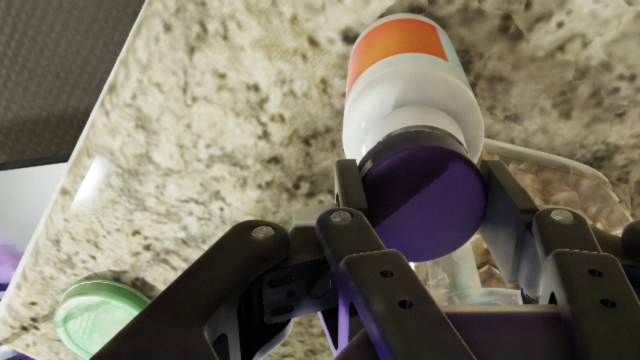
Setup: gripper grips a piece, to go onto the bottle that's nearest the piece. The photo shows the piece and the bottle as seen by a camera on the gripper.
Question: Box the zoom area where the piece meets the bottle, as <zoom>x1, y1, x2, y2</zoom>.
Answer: <zoom>300, 70, 490, 260</zoom>
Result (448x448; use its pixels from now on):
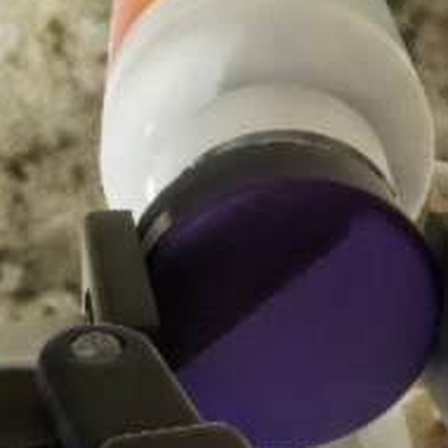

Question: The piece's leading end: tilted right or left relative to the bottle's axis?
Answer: Left

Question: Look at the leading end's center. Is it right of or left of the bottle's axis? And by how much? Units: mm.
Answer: Left, 2.1 mm

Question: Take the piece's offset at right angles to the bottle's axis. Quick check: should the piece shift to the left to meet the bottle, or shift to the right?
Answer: It should shift to the right.

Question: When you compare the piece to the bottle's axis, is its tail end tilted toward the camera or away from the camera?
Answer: Toward

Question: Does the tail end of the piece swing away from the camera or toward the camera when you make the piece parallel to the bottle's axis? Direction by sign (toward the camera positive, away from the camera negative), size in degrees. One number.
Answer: -2.6

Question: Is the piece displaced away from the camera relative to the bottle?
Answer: Yes

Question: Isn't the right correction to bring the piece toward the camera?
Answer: Yes

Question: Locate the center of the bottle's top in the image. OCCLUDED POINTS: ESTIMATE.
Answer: (276, 241)

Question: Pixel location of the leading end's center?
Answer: (265, 275)

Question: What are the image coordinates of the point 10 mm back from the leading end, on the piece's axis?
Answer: (281, 312)

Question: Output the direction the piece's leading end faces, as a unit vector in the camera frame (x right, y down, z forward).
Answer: [-0.05, -0.46, 0.89]

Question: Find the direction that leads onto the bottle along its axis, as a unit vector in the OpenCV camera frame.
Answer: [0.08, -0.52, 0.85]

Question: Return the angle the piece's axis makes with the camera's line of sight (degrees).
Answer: 30.8 deg

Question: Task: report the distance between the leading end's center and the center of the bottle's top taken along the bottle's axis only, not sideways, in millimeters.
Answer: 4.0 mm

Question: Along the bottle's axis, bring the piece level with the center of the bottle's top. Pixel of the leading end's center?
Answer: (263, 260)

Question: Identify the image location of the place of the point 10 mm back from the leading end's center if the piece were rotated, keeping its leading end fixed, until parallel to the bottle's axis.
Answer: (270, 317)

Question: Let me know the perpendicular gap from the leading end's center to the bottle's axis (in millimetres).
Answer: 3.5 mm
